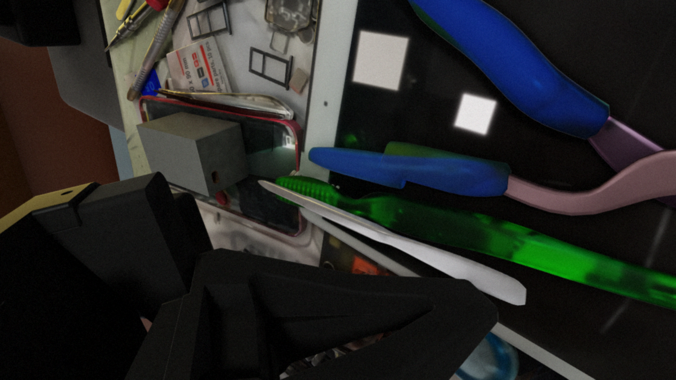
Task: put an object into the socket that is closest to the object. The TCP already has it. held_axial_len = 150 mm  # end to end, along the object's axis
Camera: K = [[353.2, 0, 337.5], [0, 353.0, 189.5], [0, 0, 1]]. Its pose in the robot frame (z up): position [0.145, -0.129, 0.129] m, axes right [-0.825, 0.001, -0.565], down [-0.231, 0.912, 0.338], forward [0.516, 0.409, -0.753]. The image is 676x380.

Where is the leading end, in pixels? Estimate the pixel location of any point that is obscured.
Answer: (258, 181)
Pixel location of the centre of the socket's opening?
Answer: (215, 177)
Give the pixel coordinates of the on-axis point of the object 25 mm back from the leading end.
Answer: (279, 190)
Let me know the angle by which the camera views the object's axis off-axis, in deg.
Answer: 29
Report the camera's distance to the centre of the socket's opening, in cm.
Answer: 22.7 cm
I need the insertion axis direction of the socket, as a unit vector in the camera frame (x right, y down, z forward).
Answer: [-0.83, -0.23, 0.52]
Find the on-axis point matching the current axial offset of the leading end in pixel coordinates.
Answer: (250, 188)
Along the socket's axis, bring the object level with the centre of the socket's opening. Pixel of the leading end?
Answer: (223, 170)
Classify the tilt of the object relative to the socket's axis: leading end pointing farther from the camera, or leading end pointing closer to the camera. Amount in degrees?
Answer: 18° farther
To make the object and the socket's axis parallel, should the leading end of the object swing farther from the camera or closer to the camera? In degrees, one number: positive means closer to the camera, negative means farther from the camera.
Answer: 18
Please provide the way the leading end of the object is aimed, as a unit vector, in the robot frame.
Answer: [0.95, 0.11, -0.29]
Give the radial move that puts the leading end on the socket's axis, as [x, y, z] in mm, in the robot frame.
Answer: [0.0, 2.3, 6.2]
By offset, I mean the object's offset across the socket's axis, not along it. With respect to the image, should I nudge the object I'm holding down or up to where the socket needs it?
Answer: down
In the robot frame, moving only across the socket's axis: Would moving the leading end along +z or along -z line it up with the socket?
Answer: +z
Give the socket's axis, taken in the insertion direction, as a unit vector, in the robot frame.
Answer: [1.00, 0.00, 0.00]
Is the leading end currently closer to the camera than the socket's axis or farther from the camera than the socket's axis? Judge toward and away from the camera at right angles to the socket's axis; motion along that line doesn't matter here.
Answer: Farther
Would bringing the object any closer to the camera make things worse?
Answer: No
